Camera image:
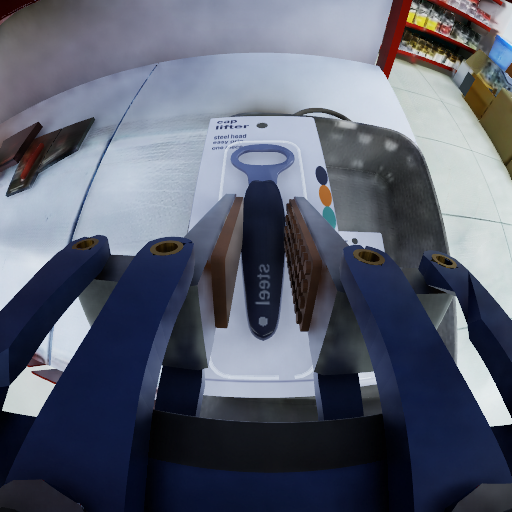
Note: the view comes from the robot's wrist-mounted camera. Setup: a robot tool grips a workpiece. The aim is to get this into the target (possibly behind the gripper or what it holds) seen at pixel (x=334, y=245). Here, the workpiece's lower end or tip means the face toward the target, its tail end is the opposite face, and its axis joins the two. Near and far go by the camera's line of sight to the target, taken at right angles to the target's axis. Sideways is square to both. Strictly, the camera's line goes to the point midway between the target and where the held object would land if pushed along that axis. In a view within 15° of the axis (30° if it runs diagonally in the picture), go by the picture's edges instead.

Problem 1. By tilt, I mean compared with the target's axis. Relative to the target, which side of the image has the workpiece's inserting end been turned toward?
Right
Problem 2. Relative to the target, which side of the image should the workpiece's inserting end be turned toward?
Left
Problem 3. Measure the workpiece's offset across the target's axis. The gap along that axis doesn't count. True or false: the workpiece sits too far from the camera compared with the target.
False
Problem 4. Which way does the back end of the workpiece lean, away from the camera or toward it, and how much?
Away from the camera, 4 degrees.
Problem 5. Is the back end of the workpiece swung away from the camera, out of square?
Yes
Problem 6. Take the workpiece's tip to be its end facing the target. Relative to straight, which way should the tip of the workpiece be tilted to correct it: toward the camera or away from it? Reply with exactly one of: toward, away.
away
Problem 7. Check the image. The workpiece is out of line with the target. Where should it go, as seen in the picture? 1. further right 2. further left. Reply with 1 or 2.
1
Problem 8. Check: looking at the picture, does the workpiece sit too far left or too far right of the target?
Too far left
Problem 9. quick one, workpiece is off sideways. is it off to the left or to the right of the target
to the left
